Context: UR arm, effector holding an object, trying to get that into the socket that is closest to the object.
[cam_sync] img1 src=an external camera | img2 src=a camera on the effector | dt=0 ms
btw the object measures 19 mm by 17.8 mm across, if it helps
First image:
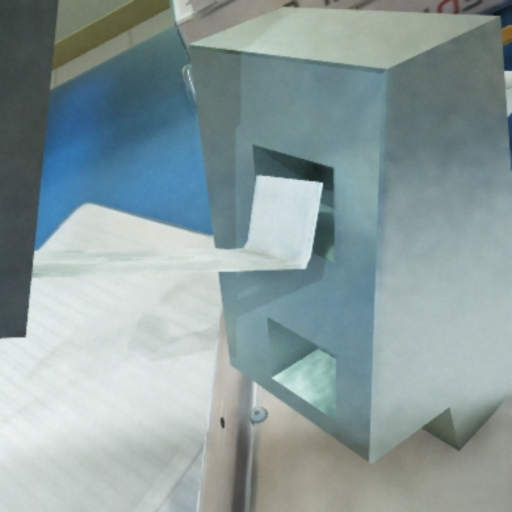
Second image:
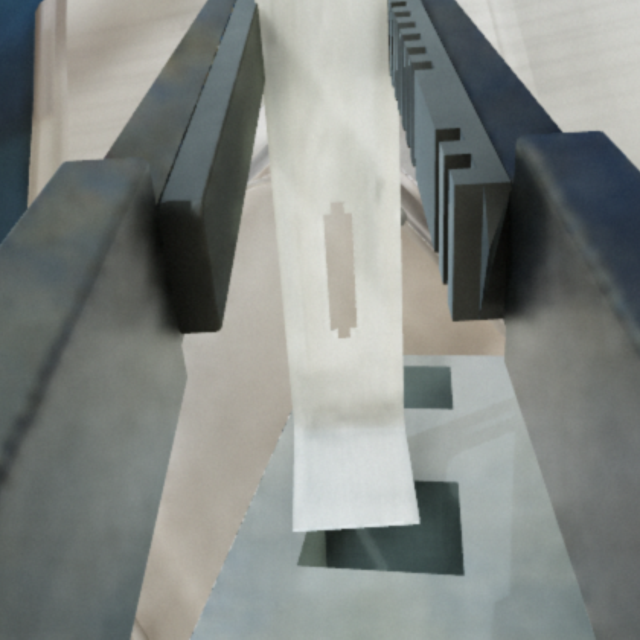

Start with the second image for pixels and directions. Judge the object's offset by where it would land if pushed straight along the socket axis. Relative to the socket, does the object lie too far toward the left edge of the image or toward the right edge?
It lies too far toward the left edge.

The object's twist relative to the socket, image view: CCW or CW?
CCW

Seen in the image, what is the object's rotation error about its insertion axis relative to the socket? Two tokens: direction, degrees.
anticlockwise 9

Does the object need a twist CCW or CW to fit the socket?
It needs a 9° twist CW.

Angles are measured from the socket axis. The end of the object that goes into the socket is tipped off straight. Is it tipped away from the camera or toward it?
away
